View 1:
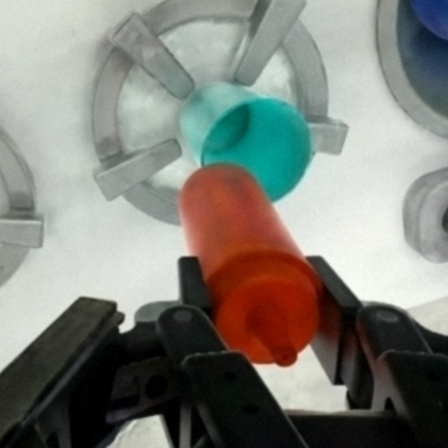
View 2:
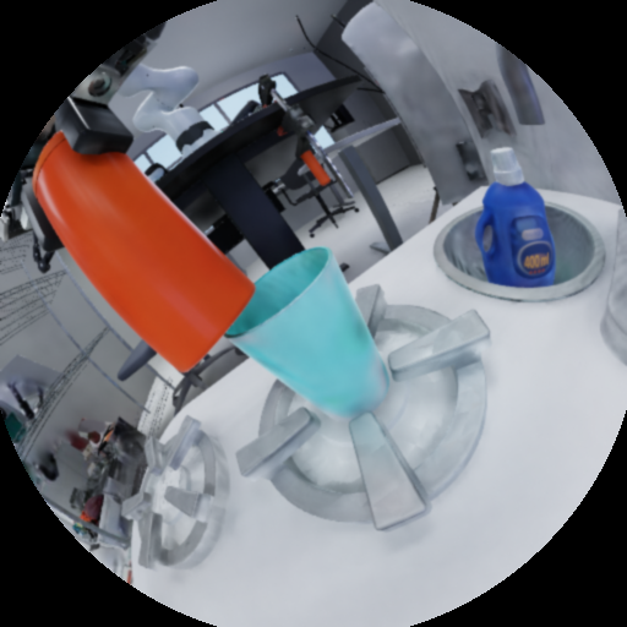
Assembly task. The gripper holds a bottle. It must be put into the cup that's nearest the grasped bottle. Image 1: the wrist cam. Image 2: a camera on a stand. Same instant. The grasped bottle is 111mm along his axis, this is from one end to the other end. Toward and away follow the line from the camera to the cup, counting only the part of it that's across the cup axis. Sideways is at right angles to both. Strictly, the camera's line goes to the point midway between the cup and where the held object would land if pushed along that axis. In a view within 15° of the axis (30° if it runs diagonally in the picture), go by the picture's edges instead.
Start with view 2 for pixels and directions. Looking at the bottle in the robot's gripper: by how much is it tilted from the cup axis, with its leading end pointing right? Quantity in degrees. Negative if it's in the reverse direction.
5

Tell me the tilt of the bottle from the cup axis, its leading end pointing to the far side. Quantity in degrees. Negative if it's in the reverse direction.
-8

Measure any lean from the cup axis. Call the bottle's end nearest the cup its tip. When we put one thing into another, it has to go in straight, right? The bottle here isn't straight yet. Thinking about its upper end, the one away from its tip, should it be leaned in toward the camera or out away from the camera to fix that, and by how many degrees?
In toward the camera, 8 degrees.

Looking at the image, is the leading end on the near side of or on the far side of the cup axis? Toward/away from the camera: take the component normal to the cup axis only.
near side

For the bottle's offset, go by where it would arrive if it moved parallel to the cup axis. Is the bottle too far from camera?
No
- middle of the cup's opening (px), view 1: [257, 155]
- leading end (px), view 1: [220, 201]
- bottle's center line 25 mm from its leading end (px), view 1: [228, 222]
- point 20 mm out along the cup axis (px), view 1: [274, 171]
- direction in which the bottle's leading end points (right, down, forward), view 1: [0.02, -0.33, 0.94]
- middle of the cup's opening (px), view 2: [272, 286]
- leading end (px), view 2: [218, 329]
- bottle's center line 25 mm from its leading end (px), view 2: [161, 273]
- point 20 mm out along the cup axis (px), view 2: [237, 242]
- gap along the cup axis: 4.0 mm
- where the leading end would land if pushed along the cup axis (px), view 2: [226, 337]
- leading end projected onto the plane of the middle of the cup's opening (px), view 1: [217, 198]

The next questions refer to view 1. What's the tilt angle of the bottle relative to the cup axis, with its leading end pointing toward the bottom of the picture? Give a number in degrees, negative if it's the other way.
4

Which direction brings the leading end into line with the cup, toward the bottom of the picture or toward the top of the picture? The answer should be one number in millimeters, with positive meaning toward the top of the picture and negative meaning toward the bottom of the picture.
18.6

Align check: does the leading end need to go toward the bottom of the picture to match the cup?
no
